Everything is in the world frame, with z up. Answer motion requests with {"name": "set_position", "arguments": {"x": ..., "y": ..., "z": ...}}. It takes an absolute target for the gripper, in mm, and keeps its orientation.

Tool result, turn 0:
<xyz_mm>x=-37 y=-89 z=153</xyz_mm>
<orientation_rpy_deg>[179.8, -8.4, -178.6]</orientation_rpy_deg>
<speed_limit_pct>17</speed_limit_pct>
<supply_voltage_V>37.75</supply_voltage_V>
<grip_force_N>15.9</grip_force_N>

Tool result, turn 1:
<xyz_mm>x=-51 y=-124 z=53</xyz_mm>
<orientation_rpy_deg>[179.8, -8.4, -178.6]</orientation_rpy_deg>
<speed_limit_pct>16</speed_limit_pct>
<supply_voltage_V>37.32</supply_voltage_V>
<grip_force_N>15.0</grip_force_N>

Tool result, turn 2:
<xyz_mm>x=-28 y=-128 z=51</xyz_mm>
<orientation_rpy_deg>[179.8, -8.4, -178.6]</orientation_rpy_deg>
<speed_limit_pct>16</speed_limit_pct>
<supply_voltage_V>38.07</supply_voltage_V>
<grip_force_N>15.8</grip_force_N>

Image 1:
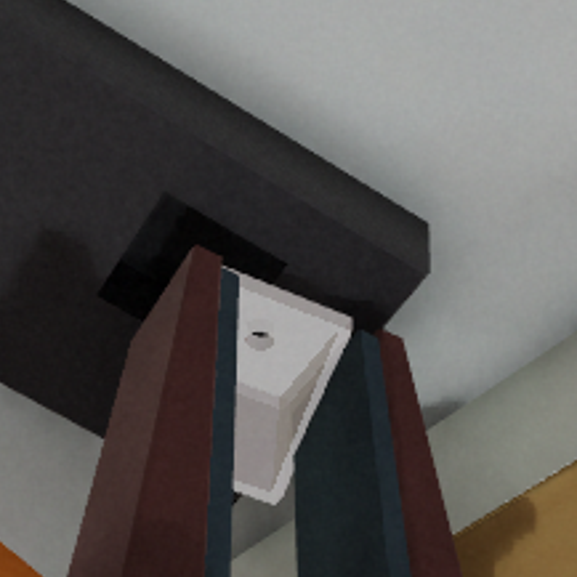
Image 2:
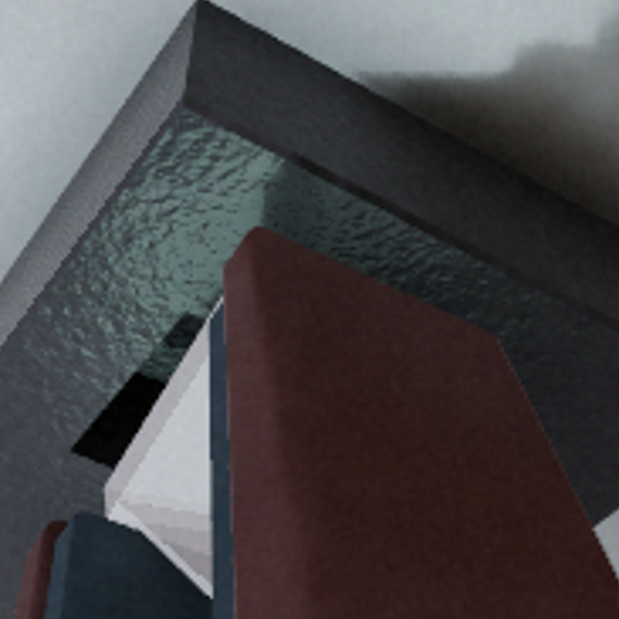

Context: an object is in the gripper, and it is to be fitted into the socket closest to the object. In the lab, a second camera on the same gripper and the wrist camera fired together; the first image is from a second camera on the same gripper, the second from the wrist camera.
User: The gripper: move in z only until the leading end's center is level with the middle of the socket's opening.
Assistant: {"name": "set_position", "arguments": {"x": -28, "y": -128, "z": 44}}
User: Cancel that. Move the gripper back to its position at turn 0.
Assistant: {"name": "set_position", "arguments": {"x": -37, "y": -89, "z": 153}}
